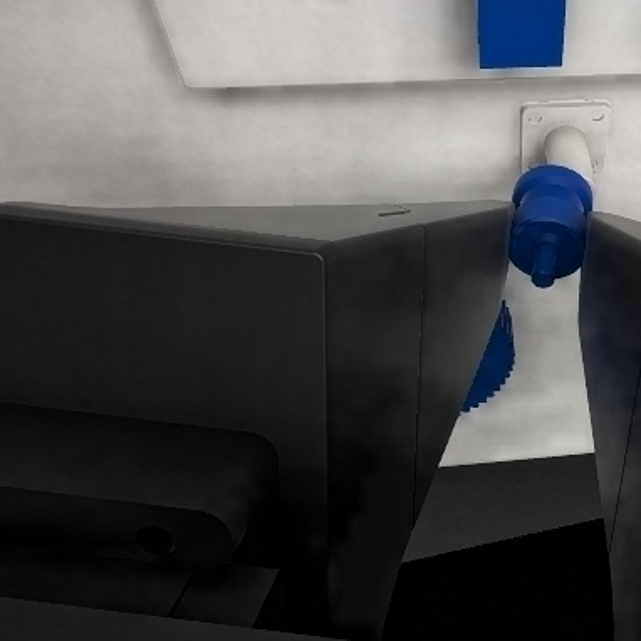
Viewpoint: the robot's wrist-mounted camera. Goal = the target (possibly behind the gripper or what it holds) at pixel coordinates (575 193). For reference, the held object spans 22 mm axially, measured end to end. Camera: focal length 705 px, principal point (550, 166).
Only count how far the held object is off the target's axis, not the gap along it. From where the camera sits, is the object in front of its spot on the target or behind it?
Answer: in front
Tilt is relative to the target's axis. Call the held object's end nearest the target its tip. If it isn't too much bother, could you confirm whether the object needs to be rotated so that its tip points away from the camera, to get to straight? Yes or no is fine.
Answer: No
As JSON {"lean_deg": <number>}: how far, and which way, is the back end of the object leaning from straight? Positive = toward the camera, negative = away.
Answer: {"lean_deg": 10}
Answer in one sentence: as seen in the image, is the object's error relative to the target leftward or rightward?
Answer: Its error is leftward.
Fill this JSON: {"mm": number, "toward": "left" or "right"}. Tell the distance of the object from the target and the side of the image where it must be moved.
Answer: {"mm": 4, "toward": "right"}
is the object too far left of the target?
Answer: yes
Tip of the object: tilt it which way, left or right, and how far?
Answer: 10° to the left
